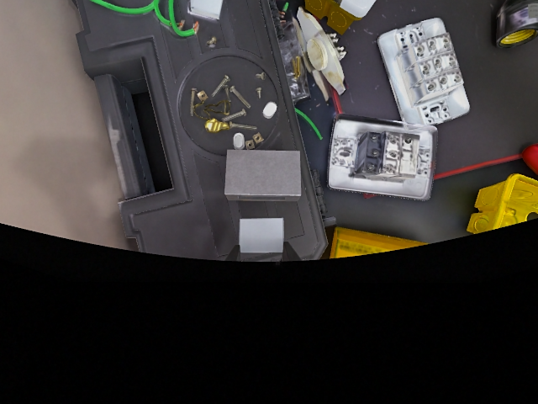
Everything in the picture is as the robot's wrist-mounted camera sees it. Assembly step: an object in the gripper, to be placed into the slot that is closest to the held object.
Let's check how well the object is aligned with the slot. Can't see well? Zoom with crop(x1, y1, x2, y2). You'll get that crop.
crop(220, 160, 330, 270)
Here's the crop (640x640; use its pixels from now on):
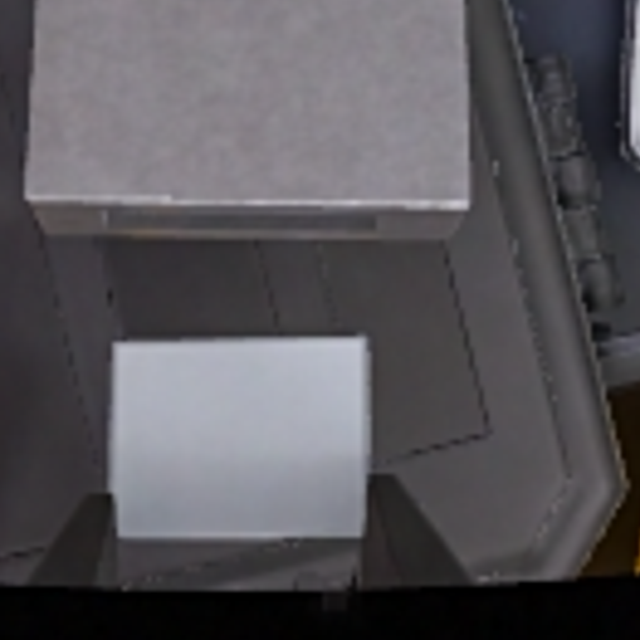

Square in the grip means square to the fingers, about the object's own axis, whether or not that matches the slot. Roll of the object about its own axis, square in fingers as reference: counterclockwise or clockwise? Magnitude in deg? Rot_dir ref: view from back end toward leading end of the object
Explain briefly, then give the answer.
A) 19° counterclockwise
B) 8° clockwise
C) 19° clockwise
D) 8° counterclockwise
Across its leading end, its midline runs from (114, 343) to (367, 338)
Square in the fingers, that would run from (112, 340) to (366, 342)
So it's rolled about 8° counterclockwise
Answer: D

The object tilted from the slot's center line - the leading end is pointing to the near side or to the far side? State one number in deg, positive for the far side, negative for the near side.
0

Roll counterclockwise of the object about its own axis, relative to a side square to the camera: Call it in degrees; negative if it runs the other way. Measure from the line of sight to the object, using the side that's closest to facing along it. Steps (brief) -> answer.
Across its leading end, its midline runs from (114, 343) to (367, 338)
Square to the camera, that would run from (112, 340) to (367, 341)
So it's rolled about 7° counterclockwise
Answer: +7

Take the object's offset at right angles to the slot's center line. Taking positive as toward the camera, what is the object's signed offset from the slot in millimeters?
+4.5 mm

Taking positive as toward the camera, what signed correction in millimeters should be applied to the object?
-4.5 mm

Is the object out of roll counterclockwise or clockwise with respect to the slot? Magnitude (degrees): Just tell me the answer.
Counterclockwise, 7°

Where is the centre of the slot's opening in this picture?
(242, 222)

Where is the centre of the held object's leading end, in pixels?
(240, 341)

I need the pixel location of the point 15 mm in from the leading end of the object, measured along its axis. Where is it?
(239, 481)

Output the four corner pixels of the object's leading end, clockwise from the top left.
(112, 341), (367, 336), (367, 340), (117, 346)

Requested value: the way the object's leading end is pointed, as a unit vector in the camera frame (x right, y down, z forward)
[0.00, -0.96, 0.26]

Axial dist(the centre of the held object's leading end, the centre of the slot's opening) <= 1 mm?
No

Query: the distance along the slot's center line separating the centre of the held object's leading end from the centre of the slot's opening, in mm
14.7 mm

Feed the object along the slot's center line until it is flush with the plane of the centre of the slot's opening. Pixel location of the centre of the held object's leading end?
(242, 210)
